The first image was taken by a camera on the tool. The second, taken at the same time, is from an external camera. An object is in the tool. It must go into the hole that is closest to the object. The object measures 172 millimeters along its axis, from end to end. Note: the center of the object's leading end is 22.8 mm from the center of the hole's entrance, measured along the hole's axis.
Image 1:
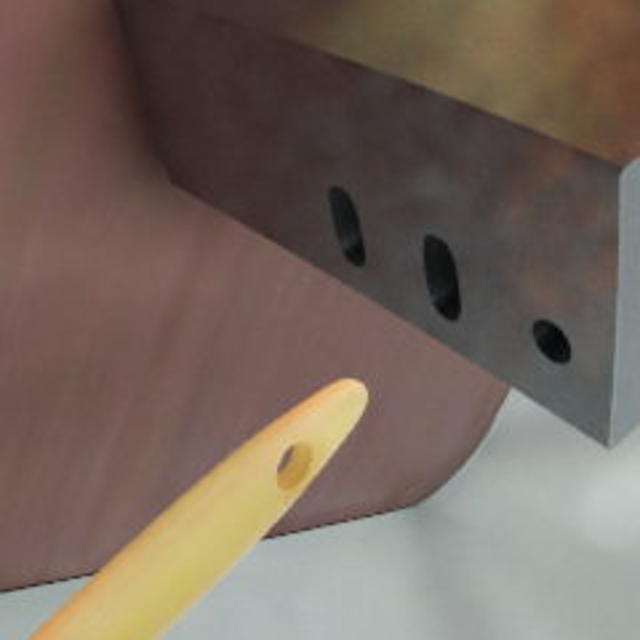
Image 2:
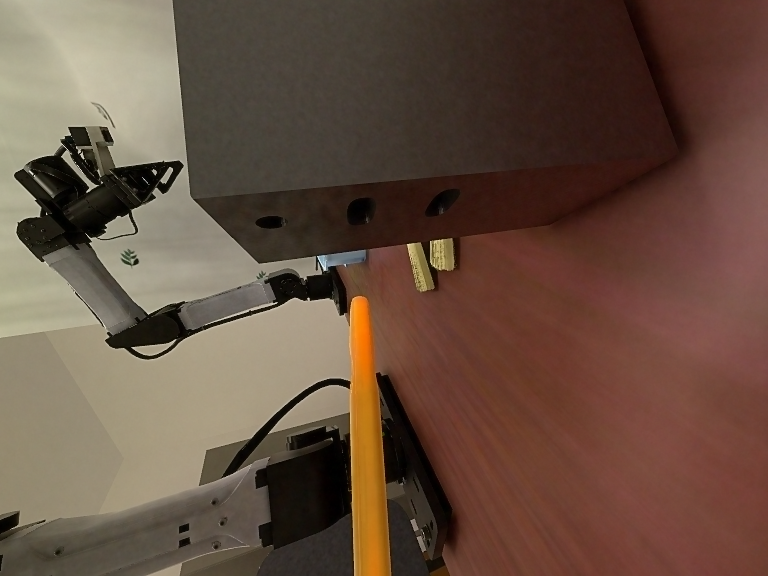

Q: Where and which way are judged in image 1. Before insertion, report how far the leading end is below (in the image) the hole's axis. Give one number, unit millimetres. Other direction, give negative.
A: 6.2
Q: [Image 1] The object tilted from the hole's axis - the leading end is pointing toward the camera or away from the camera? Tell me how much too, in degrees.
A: away, 4°
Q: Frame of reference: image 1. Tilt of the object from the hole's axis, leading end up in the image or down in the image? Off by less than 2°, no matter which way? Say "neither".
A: up
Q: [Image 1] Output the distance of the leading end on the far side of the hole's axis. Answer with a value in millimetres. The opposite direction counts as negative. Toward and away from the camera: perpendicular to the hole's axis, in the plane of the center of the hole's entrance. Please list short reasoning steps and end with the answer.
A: Image 1: leading end at [361, 386], hole at [441, 279]
Image 2: leading end at [359, 296], hole at [361, 212]
Let g be the gap along the axis, d the offset away from image 1's camera, and s the offset downward in image 1
s ≈ 6.2 mm
In image 1 it looks 19.3 mm out along the axis: 0.85 g + 0.52 d - 0.01 s = 19.3
In image 2 it looks 19.1 mm out along the axis: 0.92 g - 0.25 d - 0.31 s = 19.1
Solving: g = 22.8 mm, d = -0.1 mm
So: -0.1
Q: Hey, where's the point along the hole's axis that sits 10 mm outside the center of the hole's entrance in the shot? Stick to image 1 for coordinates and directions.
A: [397, 310]
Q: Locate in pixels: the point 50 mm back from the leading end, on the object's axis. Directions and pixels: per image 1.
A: [119, 615]
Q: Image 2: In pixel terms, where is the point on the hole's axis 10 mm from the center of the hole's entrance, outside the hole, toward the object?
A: [367, 248]
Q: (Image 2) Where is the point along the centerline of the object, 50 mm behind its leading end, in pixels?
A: [370, 535]
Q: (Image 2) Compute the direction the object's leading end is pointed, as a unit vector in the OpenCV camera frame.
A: [-0.06, -0.98, 0.20]
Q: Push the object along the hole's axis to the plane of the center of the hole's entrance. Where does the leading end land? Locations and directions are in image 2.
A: [343, 208]
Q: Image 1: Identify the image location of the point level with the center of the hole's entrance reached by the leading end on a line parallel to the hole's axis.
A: [465, 309]
